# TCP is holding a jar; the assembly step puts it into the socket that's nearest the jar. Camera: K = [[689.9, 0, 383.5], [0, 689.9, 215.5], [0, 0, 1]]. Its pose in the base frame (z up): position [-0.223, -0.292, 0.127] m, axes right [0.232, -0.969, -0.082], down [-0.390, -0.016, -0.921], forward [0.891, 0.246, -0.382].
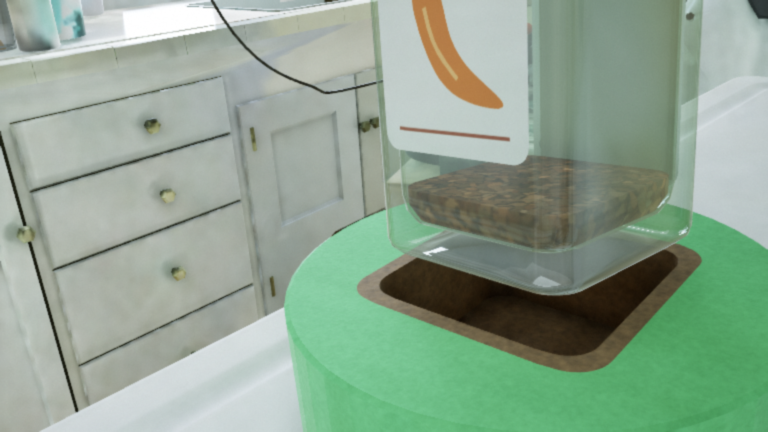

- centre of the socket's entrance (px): [528, 270]
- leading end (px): [536, 244]
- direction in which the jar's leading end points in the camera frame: [0.07, 0.96, 0.27]
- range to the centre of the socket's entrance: 12.9 cm
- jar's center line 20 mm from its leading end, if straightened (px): [536, 138]
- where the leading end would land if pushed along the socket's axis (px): [536, 267]
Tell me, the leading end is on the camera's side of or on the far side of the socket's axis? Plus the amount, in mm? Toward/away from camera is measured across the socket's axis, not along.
1.5 mm to the far side
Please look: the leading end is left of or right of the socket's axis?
right
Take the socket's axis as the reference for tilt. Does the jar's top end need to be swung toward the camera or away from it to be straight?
The top end needs to be swung toward the camera.
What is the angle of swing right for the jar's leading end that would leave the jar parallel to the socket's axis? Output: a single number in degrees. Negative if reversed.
-1
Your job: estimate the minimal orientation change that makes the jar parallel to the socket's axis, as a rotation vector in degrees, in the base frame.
[1, -7, 0]
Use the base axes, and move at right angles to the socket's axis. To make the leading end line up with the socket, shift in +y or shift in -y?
+y
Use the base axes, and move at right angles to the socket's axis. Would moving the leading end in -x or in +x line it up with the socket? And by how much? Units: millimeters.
1.5 mm -x
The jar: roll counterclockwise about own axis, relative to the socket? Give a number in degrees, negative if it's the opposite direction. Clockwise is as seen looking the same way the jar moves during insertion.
-8
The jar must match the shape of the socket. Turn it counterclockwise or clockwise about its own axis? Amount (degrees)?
8° counterclockwise
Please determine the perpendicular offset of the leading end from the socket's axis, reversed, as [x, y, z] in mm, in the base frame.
[-1.5, 1.3, 0.0]
